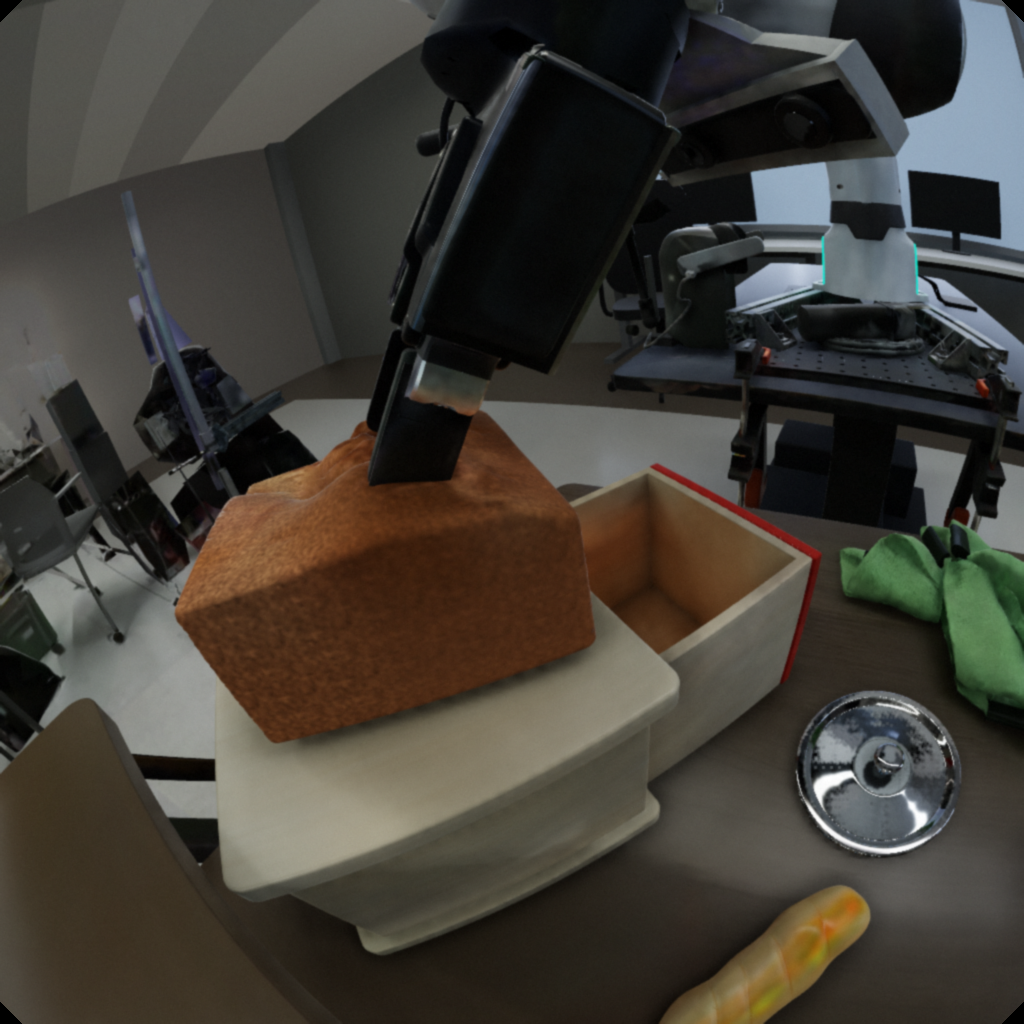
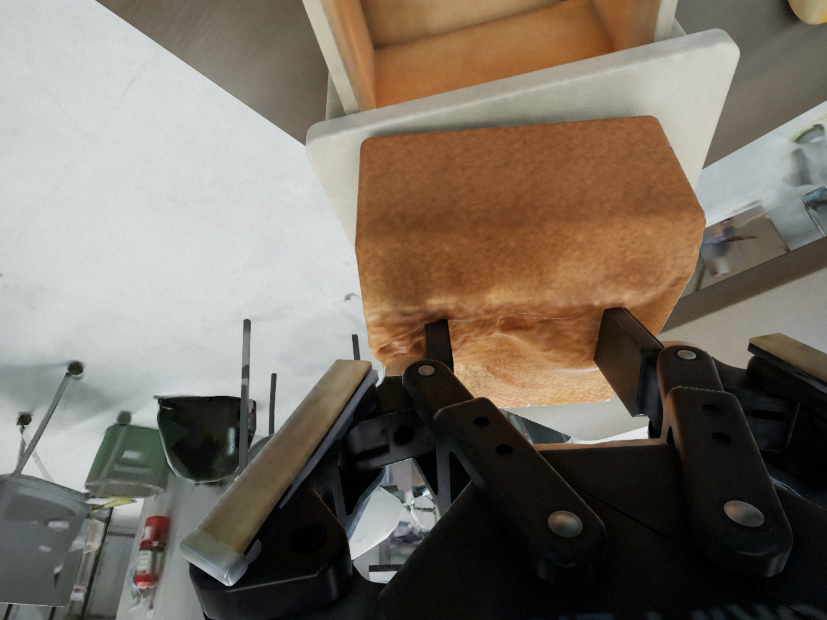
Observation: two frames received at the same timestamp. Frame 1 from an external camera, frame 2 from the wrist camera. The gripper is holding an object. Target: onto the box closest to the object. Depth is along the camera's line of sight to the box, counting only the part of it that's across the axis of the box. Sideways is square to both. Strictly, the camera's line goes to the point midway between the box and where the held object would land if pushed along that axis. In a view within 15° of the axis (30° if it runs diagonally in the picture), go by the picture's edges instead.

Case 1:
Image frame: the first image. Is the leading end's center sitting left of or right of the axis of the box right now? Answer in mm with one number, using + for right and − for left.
14.8

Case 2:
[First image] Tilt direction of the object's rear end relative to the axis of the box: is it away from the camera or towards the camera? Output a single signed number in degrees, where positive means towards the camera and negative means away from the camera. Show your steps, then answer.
If it were straight, the object would be seen about 52° from end-on
It's seen about 53° from end-on
Its rear end leans 53 - 52 = 1° away from the camera, so its leading end points towards the camera
Answer: -1

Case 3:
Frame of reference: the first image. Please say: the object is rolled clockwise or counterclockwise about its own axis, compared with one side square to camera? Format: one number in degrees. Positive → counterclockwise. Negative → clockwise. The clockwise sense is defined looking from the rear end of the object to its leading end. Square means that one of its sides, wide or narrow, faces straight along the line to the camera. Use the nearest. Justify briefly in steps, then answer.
Across its leading end, its midline runs from x=284, y=646 to x=543, y=563
Square to the camera, that would run from x=284, y=658 to x=536, y=554
So it's rolled about 8° clockwise
Answer: -8

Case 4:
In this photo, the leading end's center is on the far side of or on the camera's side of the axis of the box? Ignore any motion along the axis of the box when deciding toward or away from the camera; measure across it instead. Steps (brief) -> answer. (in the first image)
The first image: leading end at x=411, y=607, box at x=386, y=646
The second image: leading end at x=494, y=232, box at x=518, y=242
Let g be the gap along the axis, d the offset away from the first image's camera, and s the offset to the right in the first image
s ≈ 14.8 mm
In the first image it looks 8.8 mm out along the axis: 0.75 g + 0.66 d - 0.04 s = 8.8
In the second image it looks -8.8 mm across the axis (right is positive): -1.0 d + 0.07 s = -8.8
Solving: g = 3.9 mm, d = 9.8 mm
Answer: Far side

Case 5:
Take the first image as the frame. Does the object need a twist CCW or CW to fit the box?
It needs a 9° twist CCW.

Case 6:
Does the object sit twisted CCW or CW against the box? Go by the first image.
It sits twisted 9° CW.
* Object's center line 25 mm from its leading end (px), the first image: x=389, y=555
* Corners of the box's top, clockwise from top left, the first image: x=219, y=609, x=490, y=493, x=690, y=682, x=223, y=897
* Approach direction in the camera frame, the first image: [0.19, 0.83, 0.52]
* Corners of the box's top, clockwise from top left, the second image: x=298, y=143, x=749, y=38, x=657, y=305, x=400, y=346
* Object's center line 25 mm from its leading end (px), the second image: x=502, y=277
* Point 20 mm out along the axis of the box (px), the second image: x=526, y=277
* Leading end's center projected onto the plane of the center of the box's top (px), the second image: x=493, y=225
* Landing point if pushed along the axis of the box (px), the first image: x=414, y=615

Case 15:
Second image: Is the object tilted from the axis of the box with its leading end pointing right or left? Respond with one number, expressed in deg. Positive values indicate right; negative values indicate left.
1

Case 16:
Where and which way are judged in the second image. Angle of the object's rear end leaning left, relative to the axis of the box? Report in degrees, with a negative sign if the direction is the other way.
1
